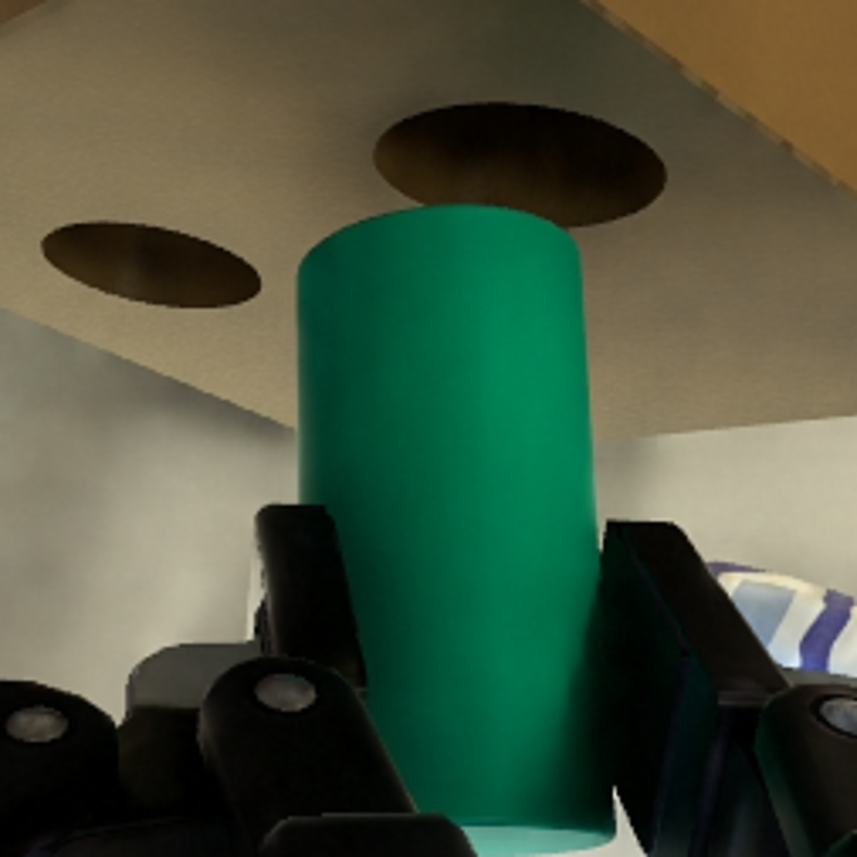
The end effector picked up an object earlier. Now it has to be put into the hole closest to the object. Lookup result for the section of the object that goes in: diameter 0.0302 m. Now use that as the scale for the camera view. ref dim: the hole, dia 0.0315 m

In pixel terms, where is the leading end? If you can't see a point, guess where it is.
(435, 267)
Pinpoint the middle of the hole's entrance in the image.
(516, 170)
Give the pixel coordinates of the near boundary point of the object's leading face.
(441, 200)
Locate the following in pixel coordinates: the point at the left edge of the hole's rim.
(373, 154)
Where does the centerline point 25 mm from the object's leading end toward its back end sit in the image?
(445, 487)
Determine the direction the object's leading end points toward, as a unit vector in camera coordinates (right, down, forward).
[0.01, -0.96, 0.29]
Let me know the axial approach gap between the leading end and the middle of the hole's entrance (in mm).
13.6
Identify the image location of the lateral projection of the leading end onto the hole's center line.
(499, 285)
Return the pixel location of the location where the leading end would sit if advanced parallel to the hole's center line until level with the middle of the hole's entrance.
(454, 150)
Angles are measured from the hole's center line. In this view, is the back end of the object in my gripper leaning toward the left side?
No
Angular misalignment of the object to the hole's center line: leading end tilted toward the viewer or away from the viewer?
Away
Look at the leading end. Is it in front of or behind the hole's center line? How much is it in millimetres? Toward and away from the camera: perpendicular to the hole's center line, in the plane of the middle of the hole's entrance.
3.2 mm in front
